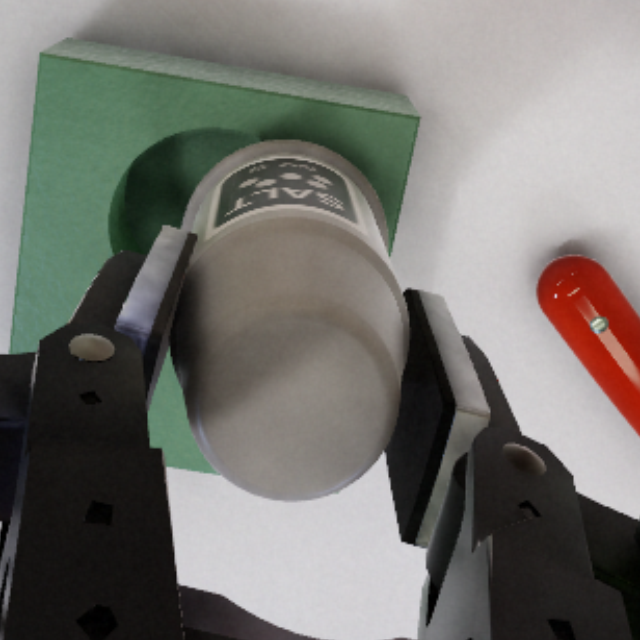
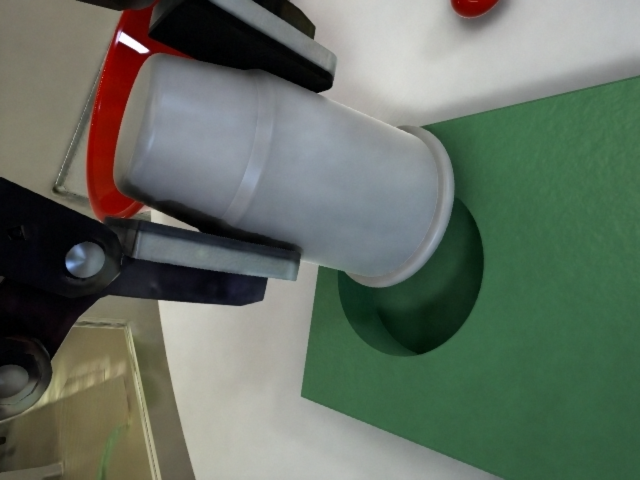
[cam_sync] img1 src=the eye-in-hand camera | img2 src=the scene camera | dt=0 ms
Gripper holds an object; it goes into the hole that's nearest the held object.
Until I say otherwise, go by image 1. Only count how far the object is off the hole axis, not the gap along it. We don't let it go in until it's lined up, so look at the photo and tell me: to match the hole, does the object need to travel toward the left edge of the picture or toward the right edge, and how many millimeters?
Toward the left edge, 16.3 mm
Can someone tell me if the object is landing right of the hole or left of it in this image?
It's landing right of it.
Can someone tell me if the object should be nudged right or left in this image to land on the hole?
It should be nudged left.
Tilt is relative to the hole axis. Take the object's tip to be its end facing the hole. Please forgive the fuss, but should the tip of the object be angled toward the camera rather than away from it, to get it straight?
Yes
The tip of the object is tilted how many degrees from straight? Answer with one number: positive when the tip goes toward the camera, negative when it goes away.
-7°
